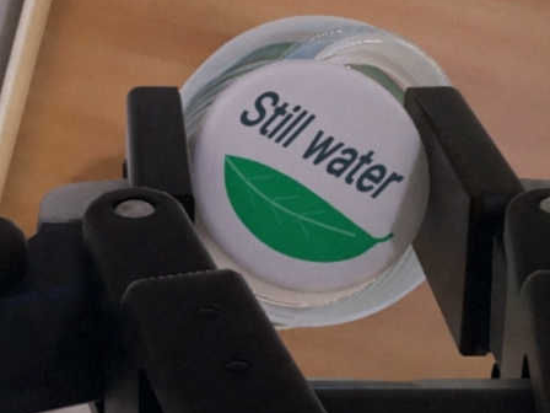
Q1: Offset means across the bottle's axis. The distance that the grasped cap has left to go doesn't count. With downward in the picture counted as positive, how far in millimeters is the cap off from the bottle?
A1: +14 mm

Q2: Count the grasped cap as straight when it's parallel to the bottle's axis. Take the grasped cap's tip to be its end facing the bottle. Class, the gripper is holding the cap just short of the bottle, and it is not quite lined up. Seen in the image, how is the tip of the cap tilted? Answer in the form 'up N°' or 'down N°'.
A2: down 3°

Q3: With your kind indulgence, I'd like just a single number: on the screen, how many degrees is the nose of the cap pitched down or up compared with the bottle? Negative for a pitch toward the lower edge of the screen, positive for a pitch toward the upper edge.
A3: -3°

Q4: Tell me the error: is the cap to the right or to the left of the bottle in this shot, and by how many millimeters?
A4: To the left, 15 millimeters
